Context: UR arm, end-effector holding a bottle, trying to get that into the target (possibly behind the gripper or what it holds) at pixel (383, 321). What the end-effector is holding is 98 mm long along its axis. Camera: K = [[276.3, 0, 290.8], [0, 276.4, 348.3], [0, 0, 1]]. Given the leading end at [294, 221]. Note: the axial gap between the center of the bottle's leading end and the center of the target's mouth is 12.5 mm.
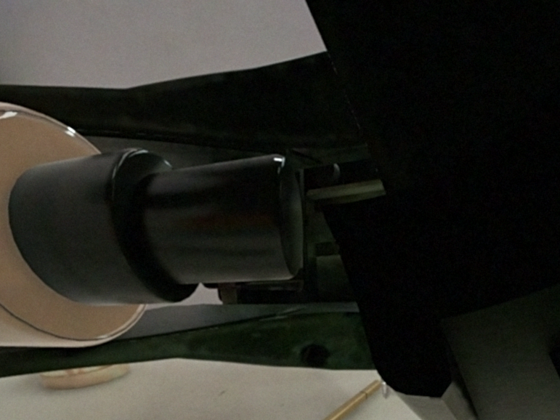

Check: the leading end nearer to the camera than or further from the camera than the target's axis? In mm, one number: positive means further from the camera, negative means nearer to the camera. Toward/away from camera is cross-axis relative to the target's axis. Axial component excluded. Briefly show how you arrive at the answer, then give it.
Leading end at [294, 221], target at [383, 321]
Gap along the axis ≈ 12.5 mm
Pushed straight in, it lands at [385, 209]
Its miss has a component of 0.1 px nearer to the camera
Scale that way ≈ 0.47 px/mm
Offset = 0.1 / 0.47 = 0.2 mm
Answer: -0.2

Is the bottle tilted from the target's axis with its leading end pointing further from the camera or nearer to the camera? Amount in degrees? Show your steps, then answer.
If it were straight, the bottle would be seen about 103° from end-on
It's seen about 102° from end-on
Its tail end leans 103 - 102 = 1° nearer to the camera, so its leading end points further from the camera
Answer: 1° further

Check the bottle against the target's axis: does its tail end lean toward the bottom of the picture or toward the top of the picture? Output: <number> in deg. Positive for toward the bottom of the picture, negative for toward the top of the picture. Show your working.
Leading end at [294, 221]
50 mm back along its center line: [31, 245]
If it were straight, that would be at [41, 252]
The difference has a component of 6.2 px toward the top of the picture
At about 5.85 px/mm, that's 6.2 / 5.85 = 1.1 mm
Its tail end leans asin(1.1 / 50) = 1° that way, so its leading end points toward the bottom of the picture
Answer: -1

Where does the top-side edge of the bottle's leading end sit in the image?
[291, 156]

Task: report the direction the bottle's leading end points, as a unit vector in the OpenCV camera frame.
[0.97, 0.01, -0.23]
